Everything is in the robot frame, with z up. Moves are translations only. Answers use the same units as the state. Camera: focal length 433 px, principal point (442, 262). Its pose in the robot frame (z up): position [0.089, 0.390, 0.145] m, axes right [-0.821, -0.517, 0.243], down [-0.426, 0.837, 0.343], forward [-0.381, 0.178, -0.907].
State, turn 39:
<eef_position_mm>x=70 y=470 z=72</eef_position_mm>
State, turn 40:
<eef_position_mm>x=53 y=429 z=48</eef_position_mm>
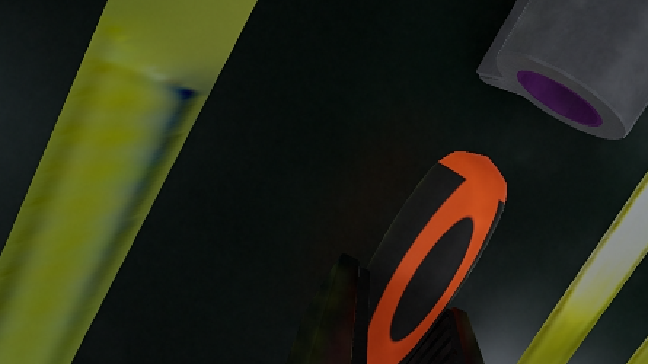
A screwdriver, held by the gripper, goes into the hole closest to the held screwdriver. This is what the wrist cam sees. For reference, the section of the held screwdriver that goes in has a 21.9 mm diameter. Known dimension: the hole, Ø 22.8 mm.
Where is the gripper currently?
x=53 y=429 z=48
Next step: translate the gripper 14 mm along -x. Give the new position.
x=39 y=429 z=48
